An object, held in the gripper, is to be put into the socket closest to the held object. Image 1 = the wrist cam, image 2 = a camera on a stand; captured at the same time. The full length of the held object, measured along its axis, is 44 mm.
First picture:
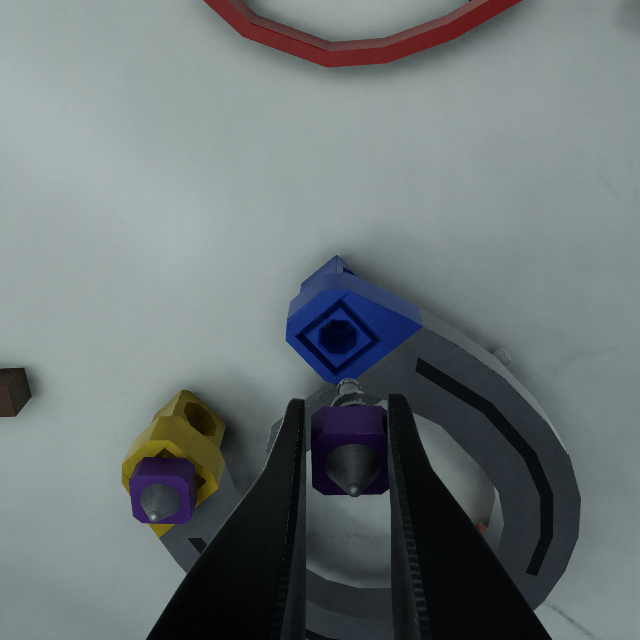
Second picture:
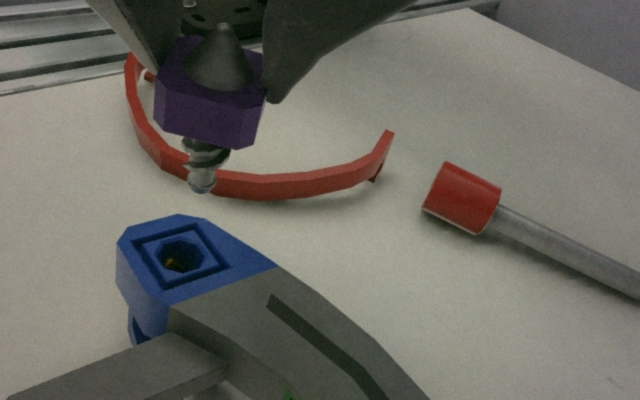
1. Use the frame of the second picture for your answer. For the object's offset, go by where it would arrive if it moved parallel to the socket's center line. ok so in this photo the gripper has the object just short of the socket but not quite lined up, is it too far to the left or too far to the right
too far to the right
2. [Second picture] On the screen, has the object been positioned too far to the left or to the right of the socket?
It has been positioned too far to the right.
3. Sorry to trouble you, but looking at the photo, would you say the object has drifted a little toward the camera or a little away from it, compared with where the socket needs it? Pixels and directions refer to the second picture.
toward
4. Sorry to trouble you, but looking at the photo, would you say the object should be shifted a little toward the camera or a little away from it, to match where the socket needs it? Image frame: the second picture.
away
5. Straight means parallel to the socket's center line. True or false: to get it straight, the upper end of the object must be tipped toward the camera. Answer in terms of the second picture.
False
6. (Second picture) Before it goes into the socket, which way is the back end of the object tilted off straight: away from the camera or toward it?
The back end is tilted 7.4° toward the camera.
